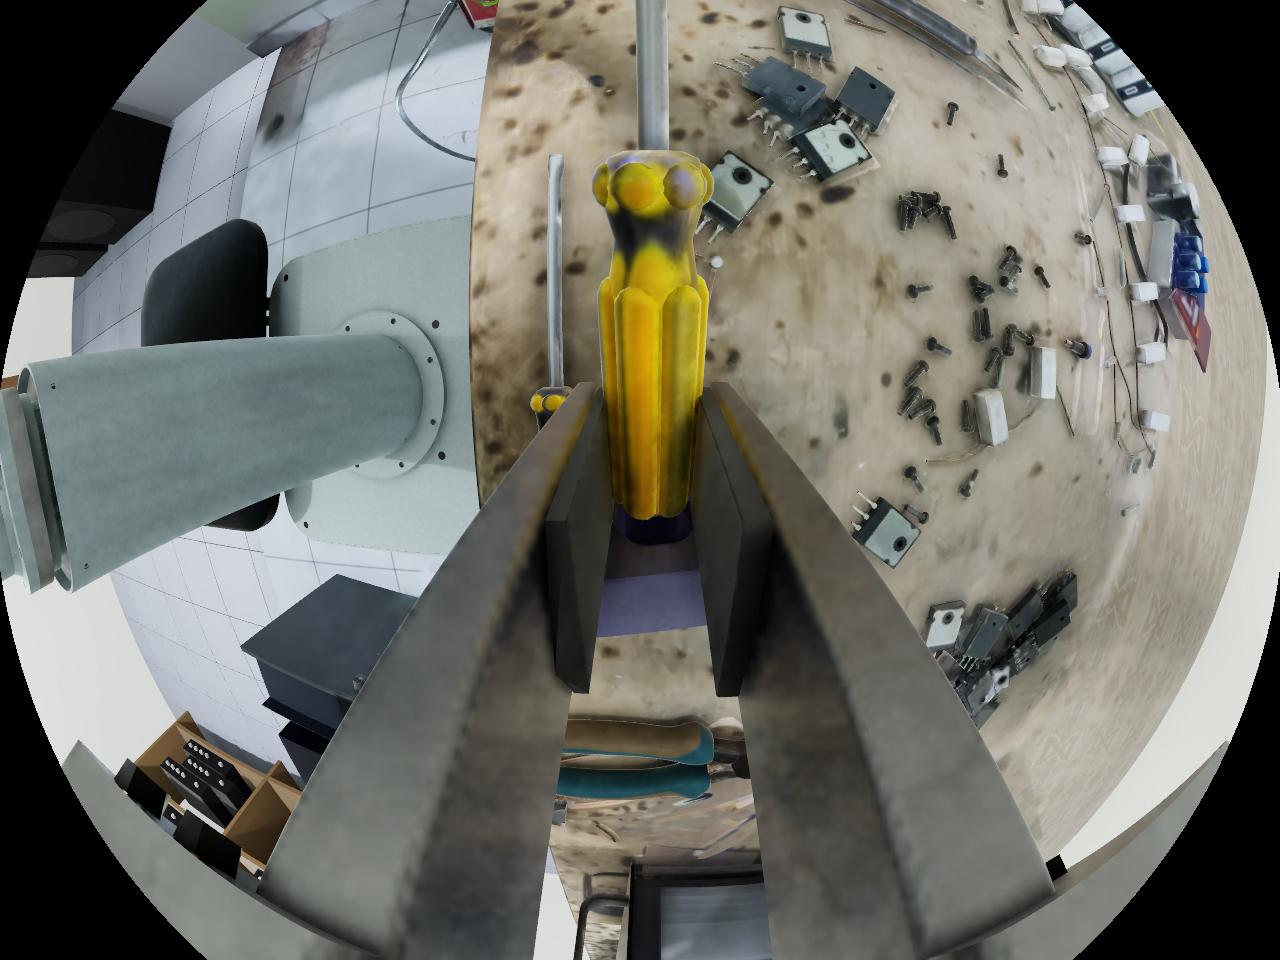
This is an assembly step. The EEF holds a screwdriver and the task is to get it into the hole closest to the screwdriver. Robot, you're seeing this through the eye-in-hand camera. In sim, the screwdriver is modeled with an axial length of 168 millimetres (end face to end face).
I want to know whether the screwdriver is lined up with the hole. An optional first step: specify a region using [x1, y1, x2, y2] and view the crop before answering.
[380, 130, 870, 620]
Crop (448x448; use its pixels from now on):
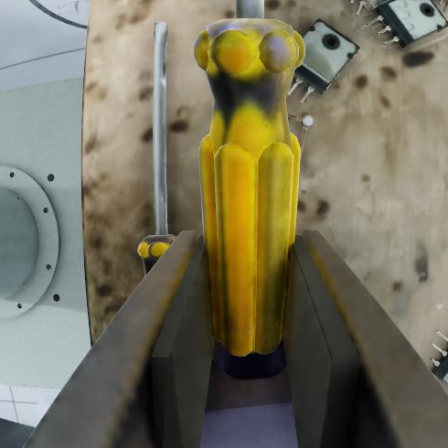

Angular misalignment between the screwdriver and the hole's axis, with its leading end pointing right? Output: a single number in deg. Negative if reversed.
-0.8

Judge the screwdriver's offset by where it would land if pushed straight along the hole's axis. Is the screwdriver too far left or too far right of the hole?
left

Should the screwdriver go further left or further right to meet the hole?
right

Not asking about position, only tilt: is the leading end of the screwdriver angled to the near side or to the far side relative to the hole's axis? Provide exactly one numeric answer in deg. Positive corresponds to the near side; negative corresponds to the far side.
-4.7

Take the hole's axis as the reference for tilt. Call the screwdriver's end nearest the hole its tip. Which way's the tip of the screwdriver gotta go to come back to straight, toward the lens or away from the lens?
Toward

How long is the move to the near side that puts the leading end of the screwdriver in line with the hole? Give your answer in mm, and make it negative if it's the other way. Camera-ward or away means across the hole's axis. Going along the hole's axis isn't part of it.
+1.7

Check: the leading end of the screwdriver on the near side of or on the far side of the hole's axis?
Far side
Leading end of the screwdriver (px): [248, 336]
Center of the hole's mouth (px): [251, 352]
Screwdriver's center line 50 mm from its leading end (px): [249, 131]
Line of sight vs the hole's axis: 49.3 deg
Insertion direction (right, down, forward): [0.02, 0.81, 0.59]
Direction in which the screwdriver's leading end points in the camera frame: [0.01, 0.76, 0.65]
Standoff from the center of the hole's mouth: 3.7 mm
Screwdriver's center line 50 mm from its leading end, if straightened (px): [245, 127]
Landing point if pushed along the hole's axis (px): [248, 348]
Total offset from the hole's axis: 1.8 mm
